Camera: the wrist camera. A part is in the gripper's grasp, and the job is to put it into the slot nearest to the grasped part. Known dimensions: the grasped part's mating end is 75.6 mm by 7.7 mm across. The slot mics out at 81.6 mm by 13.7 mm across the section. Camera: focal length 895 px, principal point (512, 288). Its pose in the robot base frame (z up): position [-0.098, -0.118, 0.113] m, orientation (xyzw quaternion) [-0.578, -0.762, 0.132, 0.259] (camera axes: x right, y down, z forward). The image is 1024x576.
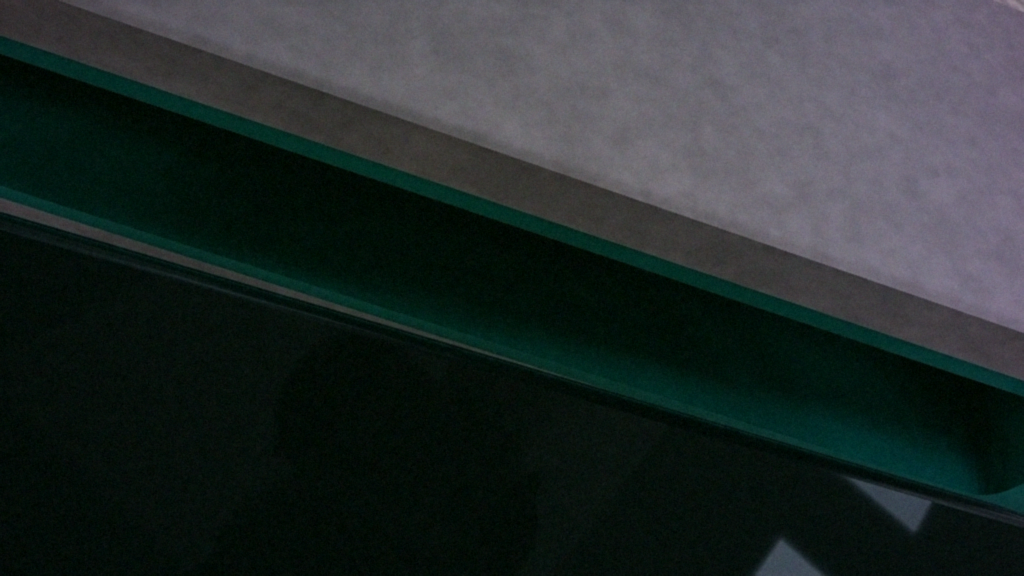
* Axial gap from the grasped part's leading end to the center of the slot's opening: 9 mm
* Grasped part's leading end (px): (522, 389)
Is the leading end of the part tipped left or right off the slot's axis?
Left
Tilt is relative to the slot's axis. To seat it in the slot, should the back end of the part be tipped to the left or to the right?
left
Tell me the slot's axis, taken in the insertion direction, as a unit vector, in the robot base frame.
[-1.00, 0.00, 0.00]
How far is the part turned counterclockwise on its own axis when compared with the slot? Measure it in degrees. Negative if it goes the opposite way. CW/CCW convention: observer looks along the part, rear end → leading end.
1
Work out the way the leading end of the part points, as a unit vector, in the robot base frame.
[-1.00, -0.01, -0.09]
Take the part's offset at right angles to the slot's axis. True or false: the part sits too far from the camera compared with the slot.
False
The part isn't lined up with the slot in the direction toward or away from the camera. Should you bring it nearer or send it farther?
Farther
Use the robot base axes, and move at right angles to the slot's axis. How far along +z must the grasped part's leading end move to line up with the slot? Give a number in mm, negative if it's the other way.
-5
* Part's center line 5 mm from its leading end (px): (507, 472)
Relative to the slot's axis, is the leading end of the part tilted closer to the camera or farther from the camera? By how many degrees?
5° farther
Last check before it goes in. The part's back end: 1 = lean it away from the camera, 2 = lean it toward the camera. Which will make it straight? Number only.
1
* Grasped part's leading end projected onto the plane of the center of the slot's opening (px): (551, 255)
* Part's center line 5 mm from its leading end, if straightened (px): (503, 475)
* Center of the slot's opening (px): (502, 290)
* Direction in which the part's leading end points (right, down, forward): [0.16, -0.77, 0.62]
